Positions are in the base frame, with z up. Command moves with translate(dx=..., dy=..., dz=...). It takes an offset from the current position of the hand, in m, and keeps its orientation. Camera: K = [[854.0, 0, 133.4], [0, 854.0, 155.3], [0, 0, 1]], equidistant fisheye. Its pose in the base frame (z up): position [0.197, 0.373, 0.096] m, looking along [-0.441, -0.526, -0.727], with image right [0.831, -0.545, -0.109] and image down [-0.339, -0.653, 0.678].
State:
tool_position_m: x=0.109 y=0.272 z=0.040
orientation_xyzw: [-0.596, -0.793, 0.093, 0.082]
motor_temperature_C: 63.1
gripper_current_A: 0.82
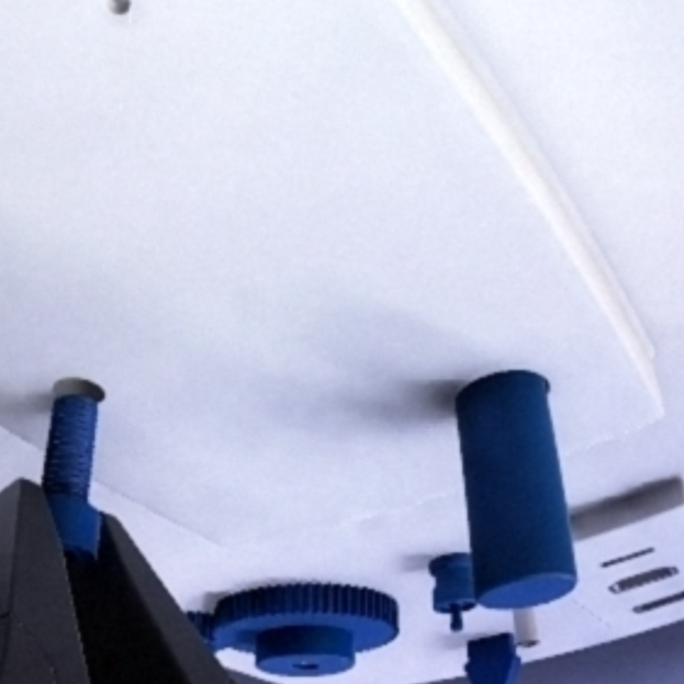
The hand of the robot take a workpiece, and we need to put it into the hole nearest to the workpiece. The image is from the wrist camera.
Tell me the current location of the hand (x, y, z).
x=0.109 y=0.272 z=0.040
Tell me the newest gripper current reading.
0.82 A
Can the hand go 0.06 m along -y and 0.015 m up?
translate(dx=0.000, dy=-0.060, dz=0.015)
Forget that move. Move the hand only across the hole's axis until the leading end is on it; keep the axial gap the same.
translate(dx=0.002, dy=0.003, dz=0.000)
